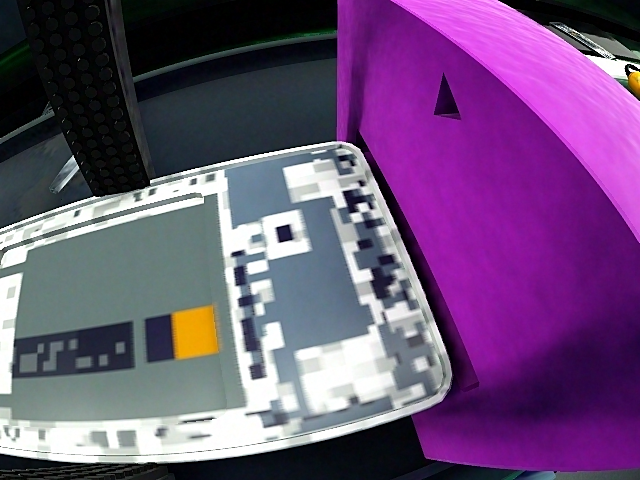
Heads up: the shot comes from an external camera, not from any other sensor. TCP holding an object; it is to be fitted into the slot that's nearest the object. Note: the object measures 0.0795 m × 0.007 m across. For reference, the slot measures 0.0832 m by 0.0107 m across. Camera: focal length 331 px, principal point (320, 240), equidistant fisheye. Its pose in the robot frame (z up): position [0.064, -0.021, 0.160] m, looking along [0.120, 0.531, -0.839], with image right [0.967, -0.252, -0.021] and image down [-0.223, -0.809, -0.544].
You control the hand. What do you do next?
Turn the object 3 deg counterclockwise, as seen from its tail end. Shift the object 2.1 mm toward the top of the picture. Then push it straight in.

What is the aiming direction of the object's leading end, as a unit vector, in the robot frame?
[1.00, -0.01, -0.02]

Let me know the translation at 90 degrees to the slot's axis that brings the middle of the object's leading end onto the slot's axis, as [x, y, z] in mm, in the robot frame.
[0.0, 2.2, 0.4]

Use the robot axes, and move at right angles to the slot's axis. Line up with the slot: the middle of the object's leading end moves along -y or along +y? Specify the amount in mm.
2.2 mm +y

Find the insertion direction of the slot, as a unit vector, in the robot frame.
[1.00, 0.00, 0.00]

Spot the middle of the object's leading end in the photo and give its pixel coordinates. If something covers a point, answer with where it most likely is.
(401, 248)

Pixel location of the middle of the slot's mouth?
(406, 238)

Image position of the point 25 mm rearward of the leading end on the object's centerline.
(307, 269)

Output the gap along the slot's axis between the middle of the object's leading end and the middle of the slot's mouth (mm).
2.0

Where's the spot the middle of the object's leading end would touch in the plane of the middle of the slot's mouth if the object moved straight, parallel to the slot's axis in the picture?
(408, 246)

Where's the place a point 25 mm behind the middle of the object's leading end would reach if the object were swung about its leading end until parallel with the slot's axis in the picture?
(308, 271)
